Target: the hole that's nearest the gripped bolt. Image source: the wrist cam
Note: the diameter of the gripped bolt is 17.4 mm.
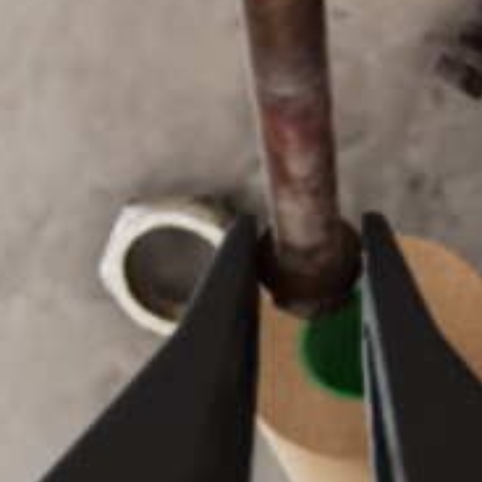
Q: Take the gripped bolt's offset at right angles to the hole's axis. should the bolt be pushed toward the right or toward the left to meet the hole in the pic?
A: toward the right

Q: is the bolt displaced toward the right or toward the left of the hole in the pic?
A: toward the left

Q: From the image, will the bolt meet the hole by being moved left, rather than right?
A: No

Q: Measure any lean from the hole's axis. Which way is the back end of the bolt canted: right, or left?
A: It's canted right.
